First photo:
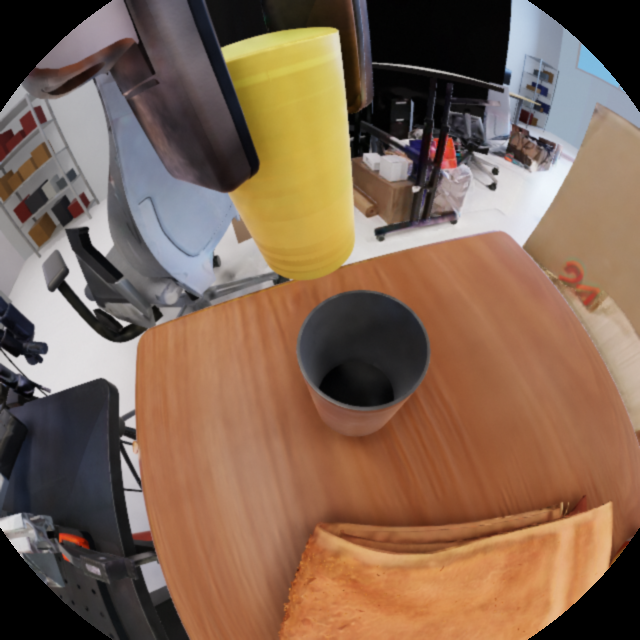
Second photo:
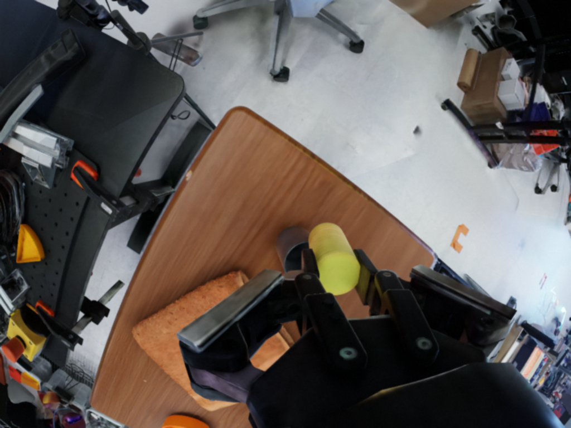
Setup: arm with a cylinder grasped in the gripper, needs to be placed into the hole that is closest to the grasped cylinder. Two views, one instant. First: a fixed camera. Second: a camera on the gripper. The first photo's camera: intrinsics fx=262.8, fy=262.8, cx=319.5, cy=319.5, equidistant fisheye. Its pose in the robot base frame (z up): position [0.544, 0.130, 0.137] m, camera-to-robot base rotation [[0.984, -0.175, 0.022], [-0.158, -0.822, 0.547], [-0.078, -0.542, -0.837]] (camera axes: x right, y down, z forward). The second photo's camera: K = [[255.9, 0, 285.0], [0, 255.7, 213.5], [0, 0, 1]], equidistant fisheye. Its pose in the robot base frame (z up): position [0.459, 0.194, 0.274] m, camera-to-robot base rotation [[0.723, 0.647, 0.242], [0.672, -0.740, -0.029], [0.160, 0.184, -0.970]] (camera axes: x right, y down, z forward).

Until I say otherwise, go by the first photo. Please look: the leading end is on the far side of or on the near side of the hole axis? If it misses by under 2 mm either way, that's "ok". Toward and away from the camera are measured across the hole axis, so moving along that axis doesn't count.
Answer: far side

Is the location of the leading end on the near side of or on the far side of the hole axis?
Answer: far side

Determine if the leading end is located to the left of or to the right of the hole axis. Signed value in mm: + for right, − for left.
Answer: -17

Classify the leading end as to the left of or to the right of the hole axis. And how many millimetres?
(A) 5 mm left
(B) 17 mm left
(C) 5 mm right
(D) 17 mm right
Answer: B

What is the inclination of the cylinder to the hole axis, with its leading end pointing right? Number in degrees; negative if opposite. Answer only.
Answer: 3.2

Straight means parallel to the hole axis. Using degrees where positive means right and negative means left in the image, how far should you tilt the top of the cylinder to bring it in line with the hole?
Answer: 3.2°

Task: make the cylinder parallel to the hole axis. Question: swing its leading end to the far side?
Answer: no

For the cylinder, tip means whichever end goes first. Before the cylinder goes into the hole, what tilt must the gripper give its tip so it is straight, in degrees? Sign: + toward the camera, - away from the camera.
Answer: +11.8°
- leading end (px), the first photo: (307, 240)
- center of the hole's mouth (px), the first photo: (364, 343)
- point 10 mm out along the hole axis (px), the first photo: (366, 326)
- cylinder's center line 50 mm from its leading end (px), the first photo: (262, 85)
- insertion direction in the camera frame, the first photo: [0.08, 0.54, 0.84]
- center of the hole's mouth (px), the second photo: (307, 263)
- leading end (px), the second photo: (326, 239)
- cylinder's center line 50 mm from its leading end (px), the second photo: (335, 268)
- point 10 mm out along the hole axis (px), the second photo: (310, 268)
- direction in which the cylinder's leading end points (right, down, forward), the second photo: [0.04, -0.26, 0.96]
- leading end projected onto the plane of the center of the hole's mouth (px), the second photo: (319, 233)
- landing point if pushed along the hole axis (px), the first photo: (314, 284)
